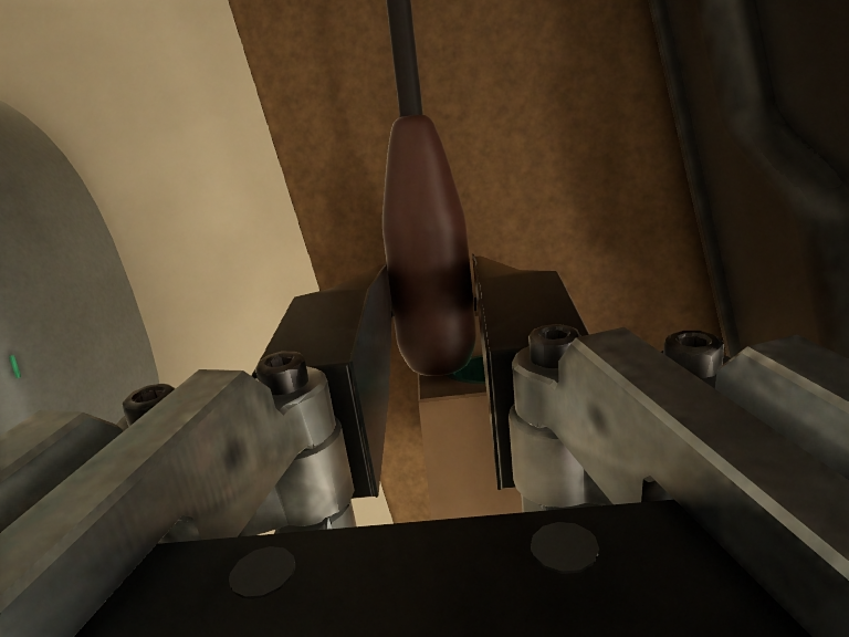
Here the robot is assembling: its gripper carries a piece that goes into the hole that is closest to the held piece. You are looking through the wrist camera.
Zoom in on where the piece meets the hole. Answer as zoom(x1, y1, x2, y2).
zoom(260, 70, 610, 420)
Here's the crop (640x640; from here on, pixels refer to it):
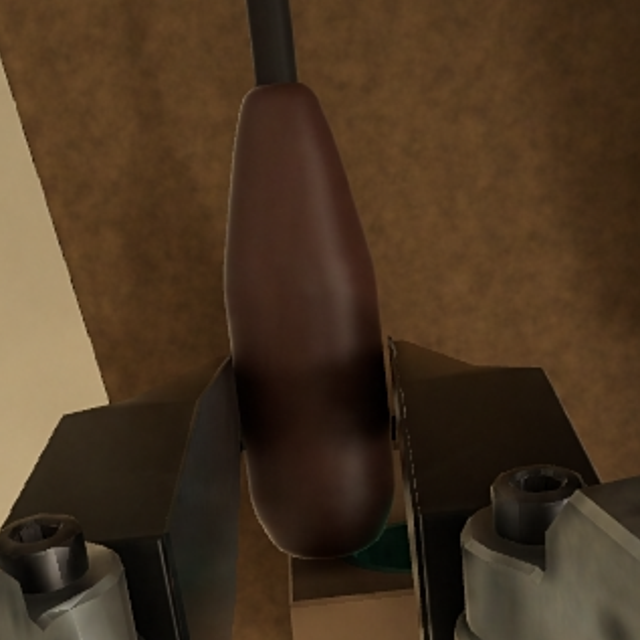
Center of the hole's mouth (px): (445, 541)
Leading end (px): (329, 546)
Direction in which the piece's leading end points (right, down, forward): [0.11, 0.97, 0.24]
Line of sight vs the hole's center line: 75°
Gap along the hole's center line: 0.5 mm
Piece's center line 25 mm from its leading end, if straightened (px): (307, 333)
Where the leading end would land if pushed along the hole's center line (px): (329, 550)

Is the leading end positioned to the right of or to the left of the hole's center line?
Left

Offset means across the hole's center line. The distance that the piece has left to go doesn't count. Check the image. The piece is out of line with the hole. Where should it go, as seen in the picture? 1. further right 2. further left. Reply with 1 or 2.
1

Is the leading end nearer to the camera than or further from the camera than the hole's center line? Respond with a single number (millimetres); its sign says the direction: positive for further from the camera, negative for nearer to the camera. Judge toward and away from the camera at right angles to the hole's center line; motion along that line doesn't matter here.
1.0

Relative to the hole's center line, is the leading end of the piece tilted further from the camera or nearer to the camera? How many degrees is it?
4° further

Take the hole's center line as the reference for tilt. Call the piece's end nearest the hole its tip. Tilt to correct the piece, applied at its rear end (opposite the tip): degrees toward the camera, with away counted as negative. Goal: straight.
-4°
